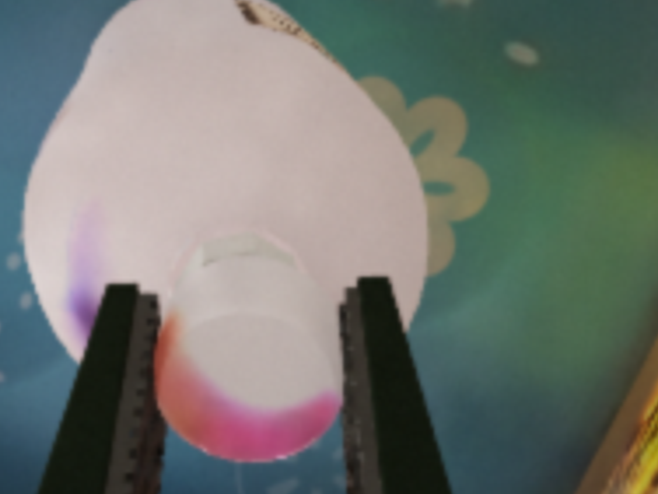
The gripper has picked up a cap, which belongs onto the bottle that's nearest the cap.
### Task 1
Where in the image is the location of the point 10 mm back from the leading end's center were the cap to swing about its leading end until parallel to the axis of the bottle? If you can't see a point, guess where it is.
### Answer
(256, 358)
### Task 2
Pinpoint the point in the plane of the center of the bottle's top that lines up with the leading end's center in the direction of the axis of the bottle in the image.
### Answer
(243, 302)
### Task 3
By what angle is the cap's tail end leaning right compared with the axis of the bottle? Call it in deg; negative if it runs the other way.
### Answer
-7
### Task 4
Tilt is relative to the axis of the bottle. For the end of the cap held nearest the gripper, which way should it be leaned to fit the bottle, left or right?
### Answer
right
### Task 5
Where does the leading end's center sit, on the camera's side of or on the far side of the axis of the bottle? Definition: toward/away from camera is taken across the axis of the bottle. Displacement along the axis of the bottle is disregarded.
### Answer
camera's side
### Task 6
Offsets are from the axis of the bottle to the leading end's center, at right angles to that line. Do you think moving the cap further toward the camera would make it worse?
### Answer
Yes
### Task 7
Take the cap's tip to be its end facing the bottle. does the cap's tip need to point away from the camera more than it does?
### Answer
yes
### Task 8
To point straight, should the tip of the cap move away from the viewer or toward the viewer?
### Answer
away
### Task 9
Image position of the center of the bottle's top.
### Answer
(244, 314)
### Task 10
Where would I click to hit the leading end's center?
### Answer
(251, 336)
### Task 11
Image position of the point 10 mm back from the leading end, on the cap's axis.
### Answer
(250, 367)
